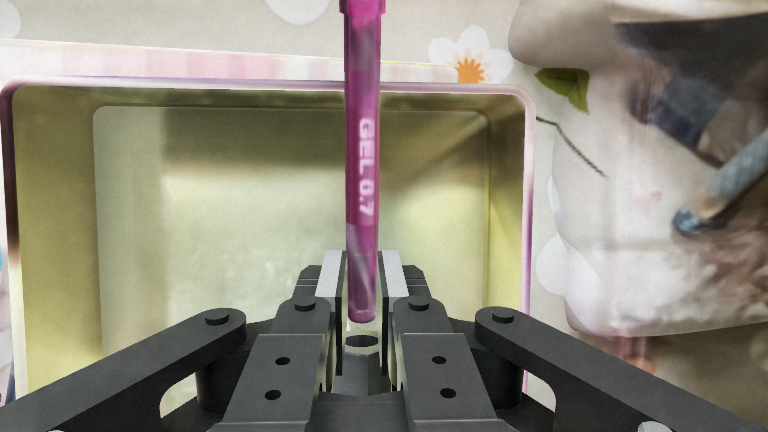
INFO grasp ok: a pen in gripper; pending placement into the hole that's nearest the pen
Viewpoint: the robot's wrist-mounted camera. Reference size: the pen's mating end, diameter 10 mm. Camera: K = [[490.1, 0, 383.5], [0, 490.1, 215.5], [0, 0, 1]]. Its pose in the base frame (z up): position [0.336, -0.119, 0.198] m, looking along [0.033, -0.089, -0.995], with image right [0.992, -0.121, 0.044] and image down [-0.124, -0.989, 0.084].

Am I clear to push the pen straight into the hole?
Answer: Not yet. Tilt the pen's rear end 14° away from the viewer, pivoting on its leading end. Move the pen 1.9 mm toward the viewer. Then slide it straight in.

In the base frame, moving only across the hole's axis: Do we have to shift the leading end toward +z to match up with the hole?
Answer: yes

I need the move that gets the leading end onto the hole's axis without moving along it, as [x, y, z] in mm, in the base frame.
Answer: [-0.2, 0.0, 1.9]

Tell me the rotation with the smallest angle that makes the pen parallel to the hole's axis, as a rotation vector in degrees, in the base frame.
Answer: [-14, 2, 0]

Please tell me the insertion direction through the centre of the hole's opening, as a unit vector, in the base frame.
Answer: [-0.12, -0.99, 0.00]
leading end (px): (361, 318)
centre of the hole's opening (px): (361, 340)
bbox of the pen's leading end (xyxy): [347, 311, 376, 326]
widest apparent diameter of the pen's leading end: 29 px
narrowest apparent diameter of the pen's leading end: 15 px
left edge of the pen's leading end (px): (347, 318)
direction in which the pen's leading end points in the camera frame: [-0.02, 0.95, 0.32]

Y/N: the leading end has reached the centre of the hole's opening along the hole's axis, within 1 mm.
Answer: no
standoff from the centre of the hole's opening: 6.9 mm
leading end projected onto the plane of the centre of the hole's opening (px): (361, 338)
